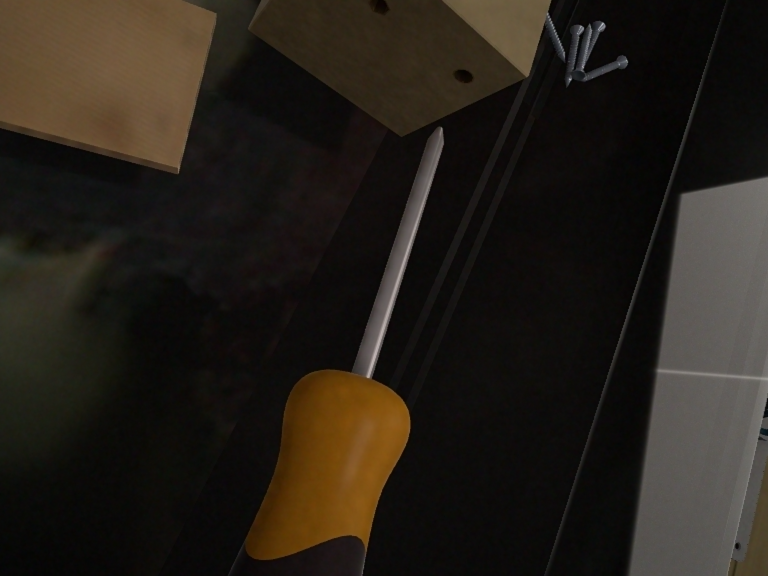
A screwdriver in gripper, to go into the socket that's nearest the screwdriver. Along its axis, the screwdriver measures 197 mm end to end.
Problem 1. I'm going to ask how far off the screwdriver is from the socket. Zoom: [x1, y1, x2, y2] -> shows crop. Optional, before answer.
[360, 40, 630, 310]
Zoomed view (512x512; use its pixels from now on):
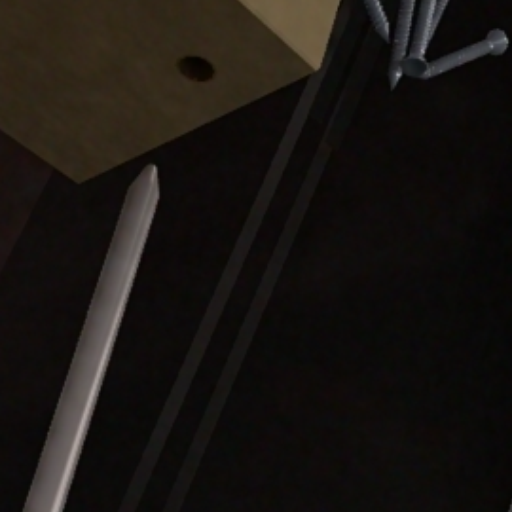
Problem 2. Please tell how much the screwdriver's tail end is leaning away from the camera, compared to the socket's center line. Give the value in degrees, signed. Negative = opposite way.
-13
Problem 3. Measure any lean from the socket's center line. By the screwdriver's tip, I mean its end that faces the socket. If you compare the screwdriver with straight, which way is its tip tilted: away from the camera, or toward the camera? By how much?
Away from the camera, 13 degrees
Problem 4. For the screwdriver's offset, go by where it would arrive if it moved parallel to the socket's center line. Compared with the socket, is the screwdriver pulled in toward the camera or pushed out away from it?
Pulled in
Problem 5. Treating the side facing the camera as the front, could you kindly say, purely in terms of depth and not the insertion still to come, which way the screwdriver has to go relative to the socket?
Toward the back
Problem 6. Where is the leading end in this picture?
(151, 168)
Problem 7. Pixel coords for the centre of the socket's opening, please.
(196, 69)
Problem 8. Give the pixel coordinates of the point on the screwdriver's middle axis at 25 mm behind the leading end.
(114, 285)
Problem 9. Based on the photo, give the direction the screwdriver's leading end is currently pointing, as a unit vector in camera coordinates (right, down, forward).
[0.28, -0.84, 0.46]
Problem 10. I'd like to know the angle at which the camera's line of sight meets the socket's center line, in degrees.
53°
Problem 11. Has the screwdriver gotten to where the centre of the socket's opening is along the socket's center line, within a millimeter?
No
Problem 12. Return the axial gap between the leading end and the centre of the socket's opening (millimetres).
23.4 mm
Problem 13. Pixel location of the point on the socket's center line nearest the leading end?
(157, 184)
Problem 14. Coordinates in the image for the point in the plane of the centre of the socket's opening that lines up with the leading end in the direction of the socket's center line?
(191, 50)
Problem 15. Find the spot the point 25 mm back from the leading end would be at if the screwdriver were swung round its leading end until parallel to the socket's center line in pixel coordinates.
(106, 303)
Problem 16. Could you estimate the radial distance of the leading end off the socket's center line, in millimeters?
4.4 mm
